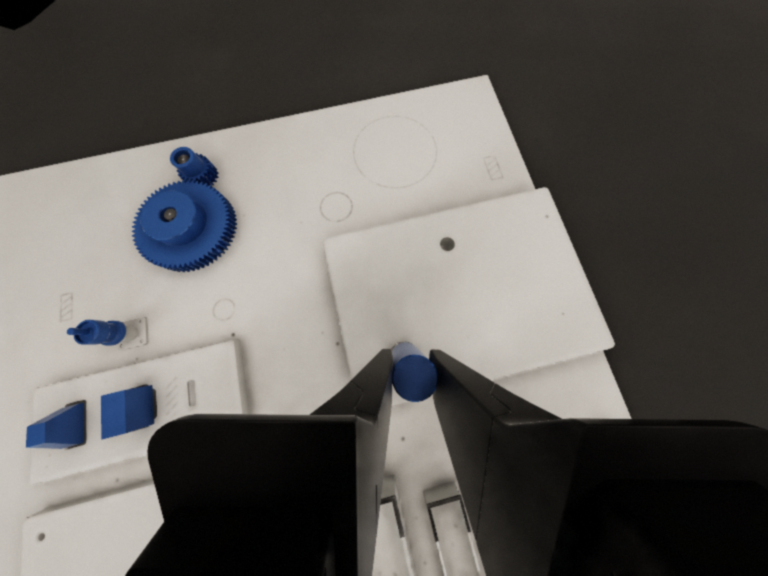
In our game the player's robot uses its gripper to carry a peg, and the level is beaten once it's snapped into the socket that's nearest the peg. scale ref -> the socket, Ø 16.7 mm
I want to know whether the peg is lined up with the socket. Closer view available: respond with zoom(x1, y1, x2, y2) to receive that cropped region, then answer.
zoom(350, 290, 450, 390)
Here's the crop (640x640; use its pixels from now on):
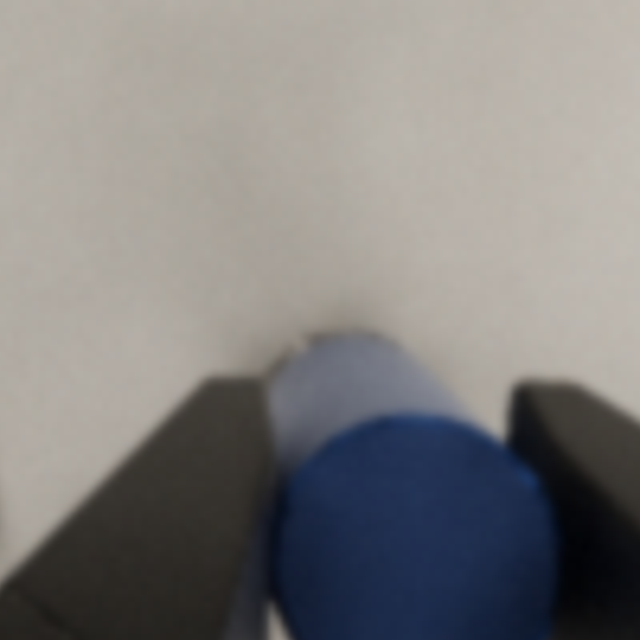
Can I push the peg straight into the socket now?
Not yet. Swing the peg's back end 5° up in the image, pivoting on its leading end. Then guide it straight in.
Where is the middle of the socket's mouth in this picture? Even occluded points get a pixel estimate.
[348, 425]
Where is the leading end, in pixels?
[354, 430]
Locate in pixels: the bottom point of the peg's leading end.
[355, 529]
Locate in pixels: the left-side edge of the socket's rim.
[252, 425]
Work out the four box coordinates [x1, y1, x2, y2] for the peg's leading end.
[259, 334, 449, 528]
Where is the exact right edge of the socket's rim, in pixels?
[443, 425]
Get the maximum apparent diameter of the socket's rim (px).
197
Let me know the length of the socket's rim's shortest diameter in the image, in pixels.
189
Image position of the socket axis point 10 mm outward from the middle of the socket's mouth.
[356, 430]
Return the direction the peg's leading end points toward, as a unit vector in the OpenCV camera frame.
[0.02, 0.12, 0.99]
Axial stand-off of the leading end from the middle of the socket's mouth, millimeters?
Unclear from nearly end-on: probably 0 to 11 mm. A look from the side would help.
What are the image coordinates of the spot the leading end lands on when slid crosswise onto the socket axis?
[354, 429]
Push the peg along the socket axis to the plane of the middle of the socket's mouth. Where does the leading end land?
[348, 426]
